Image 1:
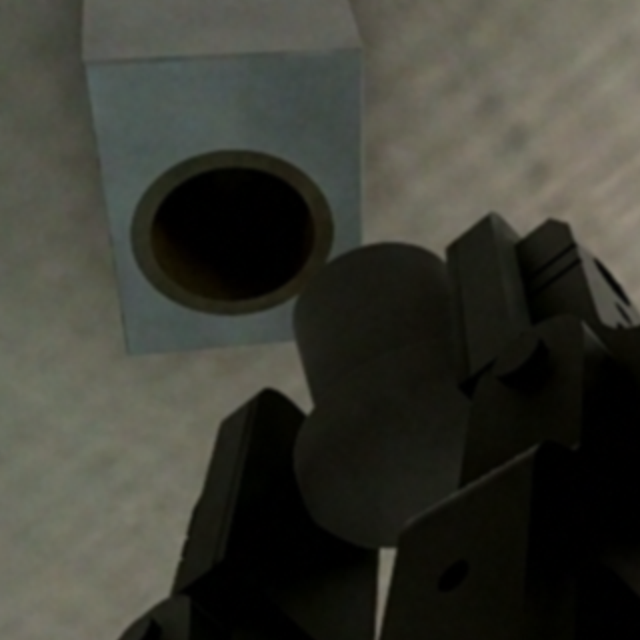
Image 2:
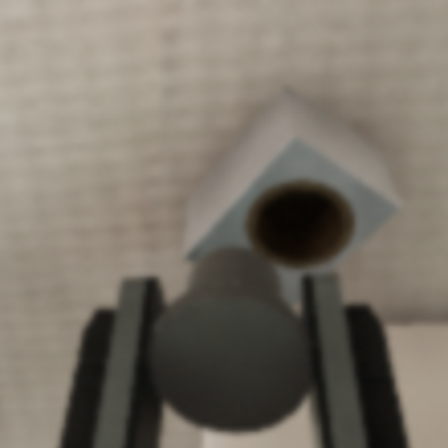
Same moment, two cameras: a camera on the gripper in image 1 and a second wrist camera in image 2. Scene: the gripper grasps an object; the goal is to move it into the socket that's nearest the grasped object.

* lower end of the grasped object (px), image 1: (373, 302)
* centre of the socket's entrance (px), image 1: (234, 236)
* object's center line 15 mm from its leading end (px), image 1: (406, 387)
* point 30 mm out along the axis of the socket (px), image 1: (252, 373)
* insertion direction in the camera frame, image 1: [-0.22, -0.65, 0.73]
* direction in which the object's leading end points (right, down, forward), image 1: [-0.31, -0.71, 0.63]
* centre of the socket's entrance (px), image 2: (299, 226)
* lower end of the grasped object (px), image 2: (234, 285)
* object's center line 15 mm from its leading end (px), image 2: (232, 327)
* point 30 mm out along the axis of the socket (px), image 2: (311, 307)
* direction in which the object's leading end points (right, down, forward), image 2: [0.10, -0.32, 0.94]
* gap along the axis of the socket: 2.72 cm
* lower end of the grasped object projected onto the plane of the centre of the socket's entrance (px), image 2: (235, 214)
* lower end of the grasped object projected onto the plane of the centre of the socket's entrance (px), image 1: (343, 184)
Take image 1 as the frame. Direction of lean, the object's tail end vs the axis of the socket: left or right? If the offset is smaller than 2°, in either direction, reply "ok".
right
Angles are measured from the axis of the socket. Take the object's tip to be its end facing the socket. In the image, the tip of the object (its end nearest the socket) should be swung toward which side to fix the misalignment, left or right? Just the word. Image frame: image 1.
right
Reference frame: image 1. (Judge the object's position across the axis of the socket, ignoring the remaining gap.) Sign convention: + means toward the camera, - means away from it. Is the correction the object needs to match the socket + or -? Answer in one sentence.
The correction is -.
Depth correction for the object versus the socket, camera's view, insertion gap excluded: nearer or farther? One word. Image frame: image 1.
farther
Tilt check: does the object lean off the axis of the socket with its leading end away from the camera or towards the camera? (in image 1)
towards
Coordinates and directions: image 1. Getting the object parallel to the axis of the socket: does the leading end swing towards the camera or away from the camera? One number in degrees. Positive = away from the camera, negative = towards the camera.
7
